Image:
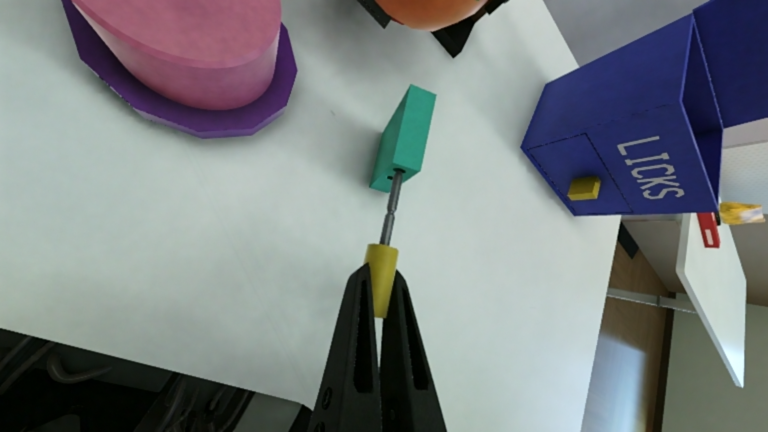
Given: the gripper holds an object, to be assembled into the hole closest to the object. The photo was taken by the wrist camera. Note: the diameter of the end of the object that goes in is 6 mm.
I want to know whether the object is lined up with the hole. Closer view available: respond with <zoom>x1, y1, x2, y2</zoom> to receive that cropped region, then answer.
<zoom>360, 150, 460, 250</zoom>
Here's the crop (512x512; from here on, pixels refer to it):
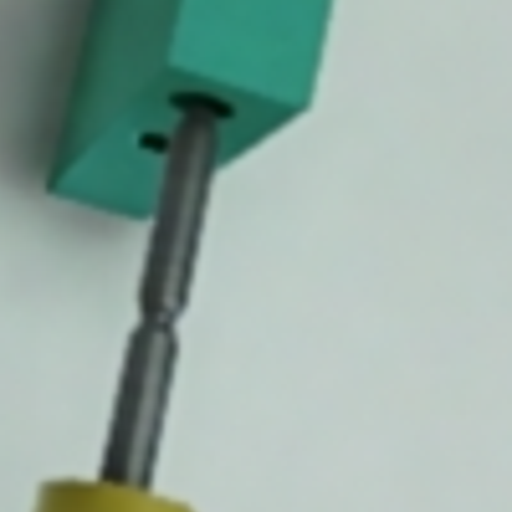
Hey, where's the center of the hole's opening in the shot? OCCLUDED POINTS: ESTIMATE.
(201, 106)
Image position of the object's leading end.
(201, 111)
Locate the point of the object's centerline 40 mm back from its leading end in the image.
(135, 431)
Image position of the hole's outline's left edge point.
(168, 98)
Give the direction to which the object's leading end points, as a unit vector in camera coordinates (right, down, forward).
[0.20, -0.94, 0.28]
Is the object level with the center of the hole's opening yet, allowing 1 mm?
Yes
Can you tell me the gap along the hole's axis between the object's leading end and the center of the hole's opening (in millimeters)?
1.0 mm
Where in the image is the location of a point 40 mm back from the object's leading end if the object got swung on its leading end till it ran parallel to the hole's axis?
(128, 436)
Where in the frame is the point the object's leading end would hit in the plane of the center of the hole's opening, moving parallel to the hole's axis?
(202, 104)
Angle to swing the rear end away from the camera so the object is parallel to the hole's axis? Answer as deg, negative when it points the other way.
7
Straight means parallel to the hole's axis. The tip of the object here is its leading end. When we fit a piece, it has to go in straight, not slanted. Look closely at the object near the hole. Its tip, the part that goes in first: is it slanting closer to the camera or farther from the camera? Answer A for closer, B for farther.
B
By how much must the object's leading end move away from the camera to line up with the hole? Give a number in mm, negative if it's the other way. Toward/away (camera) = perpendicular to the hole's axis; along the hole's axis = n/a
0.7
